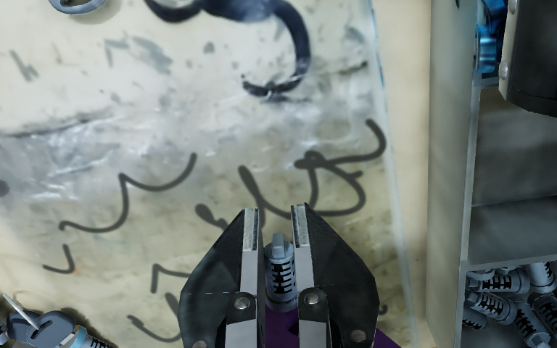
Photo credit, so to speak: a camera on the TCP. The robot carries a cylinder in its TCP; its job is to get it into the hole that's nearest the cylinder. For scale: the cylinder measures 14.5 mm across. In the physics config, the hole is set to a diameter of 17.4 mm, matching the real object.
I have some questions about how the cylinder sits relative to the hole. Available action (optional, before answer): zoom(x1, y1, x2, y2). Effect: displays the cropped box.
zoom(230, 198, 380, 348)
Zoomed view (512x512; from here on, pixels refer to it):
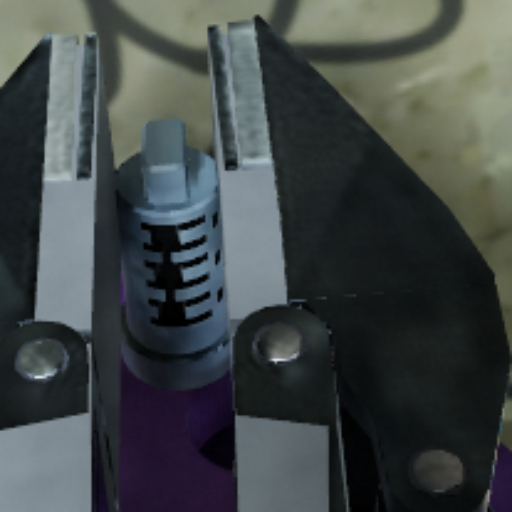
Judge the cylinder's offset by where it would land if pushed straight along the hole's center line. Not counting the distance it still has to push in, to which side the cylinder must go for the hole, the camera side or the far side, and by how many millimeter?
To the far side, 4.8 mm.
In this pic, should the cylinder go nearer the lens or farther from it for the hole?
Farther
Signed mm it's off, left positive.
7.9 mm
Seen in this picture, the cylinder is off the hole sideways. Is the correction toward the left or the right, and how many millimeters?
Toward the right, 7.9 mm
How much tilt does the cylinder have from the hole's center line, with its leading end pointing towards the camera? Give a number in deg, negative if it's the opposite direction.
-1
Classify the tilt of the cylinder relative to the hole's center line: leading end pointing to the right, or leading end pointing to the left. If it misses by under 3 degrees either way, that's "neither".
neither
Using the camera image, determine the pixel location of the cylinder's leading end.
(181, 345)
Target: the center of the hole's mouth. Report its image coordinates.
(252, 417)
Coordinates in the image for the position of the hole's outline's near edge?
(259, 472)
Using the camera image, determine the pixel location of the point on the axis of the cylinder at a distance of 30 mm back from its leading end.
(164, 148)
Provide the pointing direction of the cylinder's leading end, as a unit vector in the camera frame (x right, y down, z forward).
[0.07, 0.88, 0.48]
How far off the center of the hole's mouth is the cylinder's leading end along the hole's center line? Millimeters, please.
19.0 mm
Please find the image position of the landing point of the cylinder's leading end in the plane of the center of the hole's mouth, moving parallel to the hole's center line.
(194, 453)
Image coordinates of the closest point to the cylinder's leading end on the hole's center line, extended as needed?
(242, 309)
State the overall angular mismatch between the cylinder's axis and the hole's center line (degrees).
2 degrees
